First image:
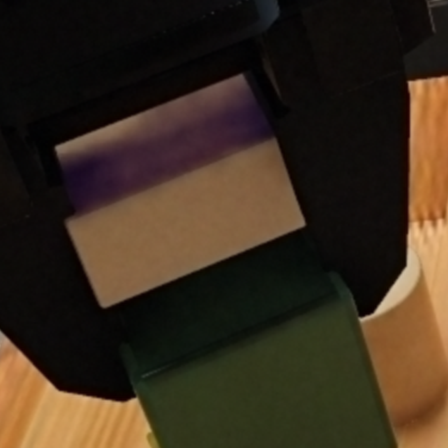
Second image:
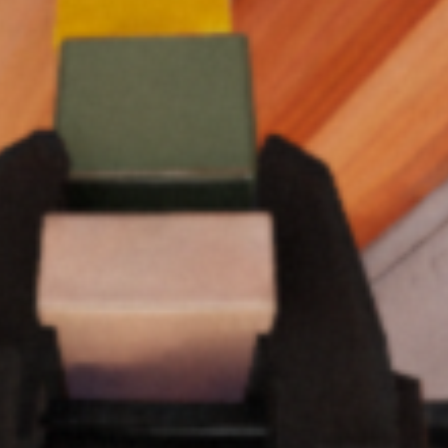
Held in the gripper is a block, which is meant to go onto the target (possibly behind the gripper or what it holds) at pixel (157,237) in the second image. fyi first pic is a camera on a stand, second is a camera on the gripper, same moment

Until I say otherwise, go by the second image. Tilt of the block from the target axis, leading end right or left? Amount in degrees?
0°
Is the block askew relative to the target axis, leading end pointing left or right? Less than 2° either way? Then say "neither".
neither
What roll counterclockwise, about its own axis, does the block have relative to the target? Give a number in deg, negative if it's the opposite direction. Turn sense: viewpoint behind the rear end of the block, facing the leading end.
-1
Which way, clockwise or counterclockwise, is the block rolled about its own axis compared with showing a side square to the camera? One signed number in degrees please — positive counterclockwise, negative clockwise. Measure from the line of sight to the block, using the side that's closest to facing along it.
2
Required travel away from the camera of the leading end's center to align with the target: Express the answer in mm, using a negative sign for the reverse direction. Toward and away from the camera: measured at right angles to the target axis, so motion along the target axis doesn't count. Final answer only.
5
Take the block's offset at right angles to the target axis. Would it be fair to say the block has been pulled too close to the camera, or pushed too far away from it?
pulled
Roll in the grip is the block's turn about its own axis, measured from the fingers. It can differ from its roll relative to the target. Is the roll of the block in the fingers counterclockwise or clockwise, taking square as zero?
Counterclockwise
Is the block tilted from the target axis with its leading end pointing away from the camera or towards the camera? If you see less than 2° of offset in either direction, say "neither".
neither
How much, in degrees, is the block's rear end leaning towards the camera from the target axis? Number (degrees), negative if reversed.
-1
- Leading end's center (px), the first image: (186, 207)
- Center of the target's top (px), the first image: (211, 276)
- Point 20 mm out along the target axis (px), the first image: (164, 154)
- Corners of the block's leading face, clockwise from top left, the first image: (61, 193), (261, 112), (326, 222), (102, 313)
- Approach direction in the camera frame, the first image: [0.28, 0.77, 0.58]
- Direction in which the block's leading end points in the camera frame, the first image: [0.28, 0.75, 0.59]
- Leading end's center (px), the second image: (159, 268)
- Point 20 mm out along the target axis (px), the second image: (155, 355)
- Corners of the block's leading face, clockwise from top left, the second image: (42, 209), (271, 209), (257, 318), (64, 317)
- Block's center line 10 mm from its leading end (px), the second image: (157, 330)
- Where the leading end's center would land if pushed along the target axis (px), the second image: (159, 219)
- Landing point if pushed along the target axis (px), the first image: (205, 257)
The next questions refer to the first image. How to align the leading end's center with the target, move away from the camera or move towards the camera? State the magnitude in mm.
Towards, 5 mm
